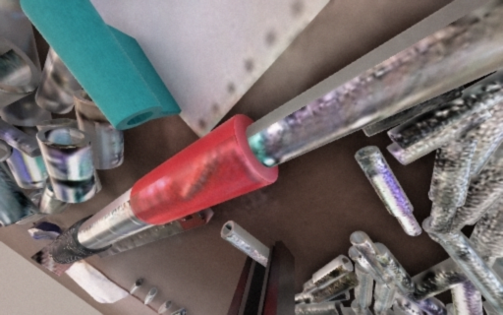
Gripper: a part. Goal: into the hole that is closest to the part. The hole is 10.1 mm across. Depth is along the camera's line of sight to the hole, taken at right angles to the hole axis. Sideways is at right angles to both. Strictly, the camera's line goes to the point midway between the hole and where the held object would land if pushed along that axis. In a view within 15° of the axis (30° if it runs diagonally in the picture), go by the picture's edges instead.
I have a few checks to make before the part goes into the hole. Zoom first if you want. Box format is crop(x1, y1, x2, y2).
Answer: crop(110, 80, 340, 310)
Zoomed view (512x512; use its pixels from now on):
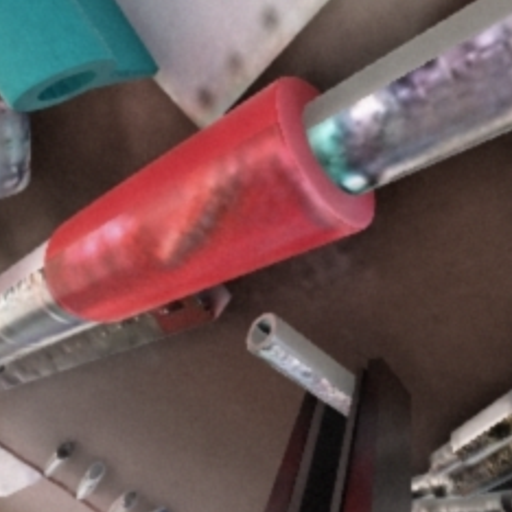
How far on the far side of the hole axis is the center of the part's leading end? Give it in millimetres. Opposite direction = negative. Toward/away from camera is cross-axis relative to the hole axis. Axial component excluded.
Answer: 2
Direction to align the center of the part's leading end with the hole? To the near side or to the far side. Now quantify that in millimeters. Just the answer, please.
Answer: near side, 2 mm
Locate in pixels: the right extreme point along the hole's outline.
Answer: [97, 72]
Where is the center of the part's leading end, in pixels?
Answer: [261, 331]
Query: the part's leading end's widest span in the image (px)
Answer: 45 px
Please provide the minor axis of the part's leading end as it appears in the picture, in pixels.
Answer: 25 px
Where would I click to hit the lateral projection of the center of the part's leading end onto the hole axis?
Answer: [255, 342]
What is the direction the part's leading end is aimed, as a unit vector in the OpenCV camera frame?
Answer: [-0.59, -0.67, -0.46]
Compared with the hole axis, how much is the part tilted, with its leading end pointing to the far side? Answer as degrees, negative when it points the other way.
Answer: -9.6
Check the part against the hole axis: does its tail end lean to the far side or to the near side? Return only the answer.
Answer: far side
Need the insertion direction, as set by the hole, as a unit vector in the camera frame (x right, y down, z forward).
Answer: [-0.49, -0.84, -0.23]
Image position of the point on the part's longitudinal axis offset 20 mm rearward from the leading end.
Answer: [315, 370]
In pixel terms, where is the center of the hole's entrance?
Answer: [68, 85]
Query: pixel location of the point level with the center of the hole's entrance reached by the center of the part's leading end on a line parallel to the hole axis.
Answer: [82, 82]
